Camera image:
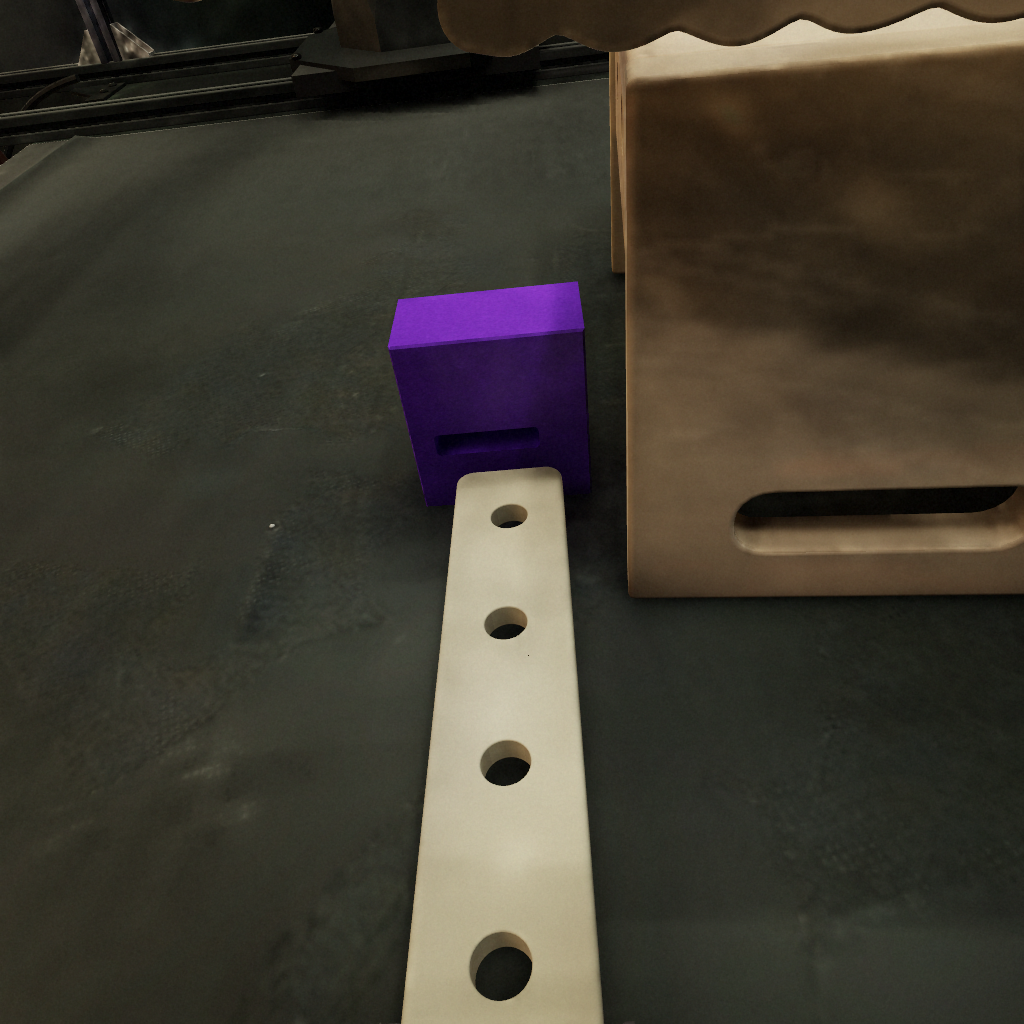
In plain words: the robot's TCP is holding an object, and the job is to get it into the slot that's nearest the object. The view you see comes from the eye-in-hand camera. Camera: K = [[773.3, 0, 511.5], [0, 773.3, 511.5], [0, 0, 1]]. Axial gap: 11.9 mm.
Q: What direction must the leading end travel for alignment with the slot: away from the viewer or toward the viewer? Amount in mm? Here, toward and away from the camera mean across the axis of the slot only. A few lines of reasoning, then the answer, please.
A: Leading end at [509, 476], slot at [487, 441]
Gap along the axis ≈ 11.9 mm
Pushed straight in, it lands at [508, 451]
Its miss has a component of 9.1 px away from the viewer
Scale that way ≈ 2.67 px/mm
Offset = 9.1 / 2.67 = 3.4 mm
Final answer: toward, 3.4 mm

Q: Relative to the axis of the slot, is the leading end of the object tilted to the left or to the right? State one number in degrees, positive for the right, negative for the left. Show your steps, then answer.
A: Leading end at [509, 476]
50 mm back along its center line: [507, 602]
If it were straight, that would be at [509, 609]
The difference has a component of 2.2 px to the left
At about 4.17 px/mm, that's 2.2 / 4.17 = 0.5 mm
Its back end leans asin(0.5 / 50) = 1° that way, so its leading end points to the right
Final answer: 1

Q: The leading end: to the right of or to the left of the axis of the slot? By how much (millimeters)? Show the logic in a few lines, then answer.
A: Leading end at [509, 476], slot at [487, 441]
Gap along the axis ≈ 11.9 mm
Pushed straight in, it lands at [508, 451]
Its miss has a component of 22.0 px to the right
Scale that way ≈ 3.36 px/mm
Offset = 22.0 / 3.36 = 6.5 mm
Final answer: right, 6.5 mm

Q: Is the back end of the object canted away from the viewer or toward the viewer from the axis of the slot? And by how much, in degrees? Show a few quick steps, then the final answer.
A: If it were straight, the object would be seen about 40° from end-on
It's seen about 37° from end-on
Its back end leans 40 - 37 = 3° toward the viewer, so its leading end points away from the viewer
Final answer: toward, 3°

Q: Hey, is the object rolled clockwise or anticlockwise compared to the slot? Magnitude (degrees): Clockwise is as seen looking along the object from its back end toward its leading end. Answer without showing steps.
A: anticlockwise, 1°

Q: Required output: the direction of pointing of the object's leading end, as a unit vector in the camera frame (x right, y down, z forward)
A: [0.01, -0.64, 0.77]

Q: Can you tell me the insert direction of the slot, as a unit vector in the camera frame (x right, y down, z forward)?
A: [0.00, -0.68, 0.74]

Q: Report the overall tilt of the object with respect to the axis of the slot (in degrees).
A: 3°

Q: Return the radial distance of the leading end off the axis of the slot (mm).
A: 7.4 mm
